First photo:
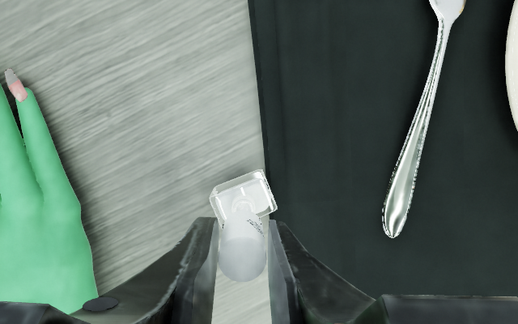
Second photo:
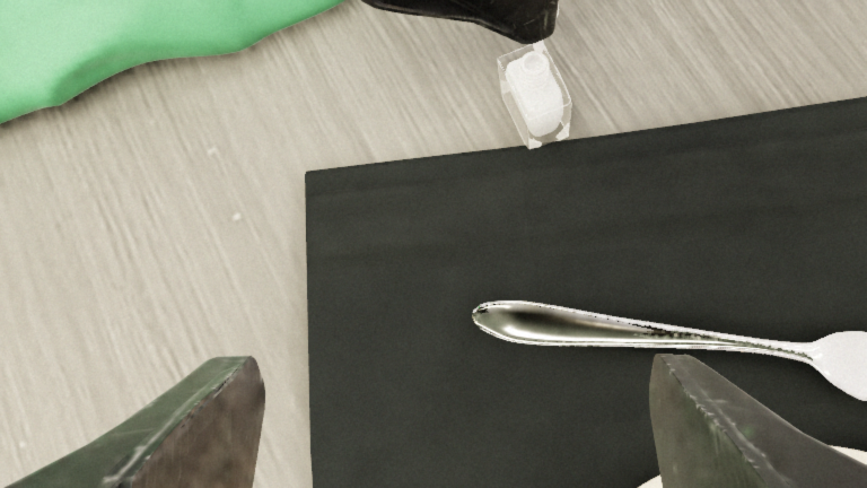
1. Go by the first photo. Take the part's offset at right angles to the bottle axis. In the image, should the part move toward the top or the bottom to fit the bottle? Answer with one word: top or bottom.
bottom
